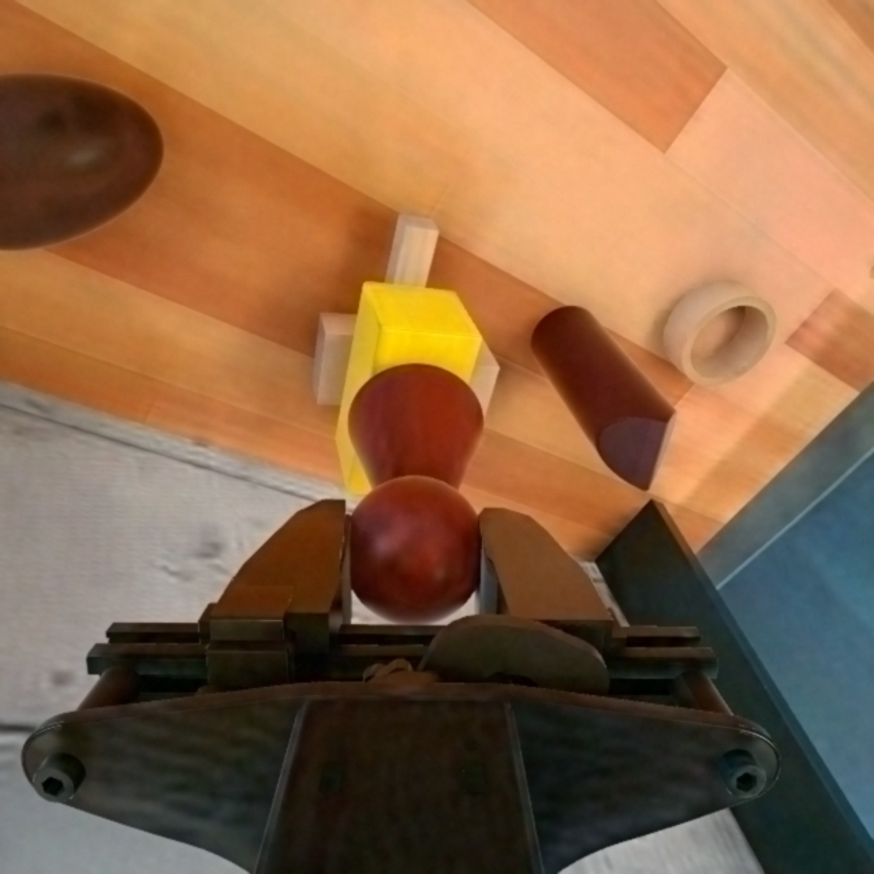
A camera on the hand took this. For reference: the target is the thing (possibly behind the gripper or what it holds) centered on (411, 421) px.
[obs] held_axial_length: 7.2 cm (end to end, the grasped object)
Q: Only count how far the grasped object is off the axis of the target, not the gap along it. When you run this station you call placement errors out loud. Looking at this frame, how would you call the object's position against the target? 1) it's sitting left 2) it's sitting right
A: 2

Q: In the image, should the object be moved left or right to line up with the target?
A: Left

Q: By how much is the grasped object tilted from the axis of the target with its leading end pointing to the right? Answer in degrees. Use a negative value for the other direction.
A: 10

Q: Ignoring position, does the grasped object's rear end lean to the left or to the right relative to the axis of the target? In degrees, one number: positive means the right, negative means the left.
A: -10

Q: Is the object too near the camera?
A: Yes

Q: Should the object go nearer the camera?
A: No

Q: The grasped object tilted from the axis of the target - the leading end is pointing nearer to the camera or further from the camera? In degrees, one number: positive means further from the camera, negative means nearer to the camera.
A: 11
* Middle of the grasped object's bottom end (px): [415, 424]
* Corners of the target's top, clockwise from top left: [380, 326], [484, 336], [436, 497], [345, 496]
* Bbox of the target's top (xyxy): [345, 326, 484, 497]
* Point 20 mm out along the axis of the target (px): [426, 463]
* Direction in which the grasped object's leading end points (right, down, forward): [-0.02, -0.51, 0.86]
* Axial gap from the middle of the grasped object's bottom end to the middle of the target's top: 6 mm
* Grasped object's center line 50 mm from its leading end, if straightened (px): [461, 550]
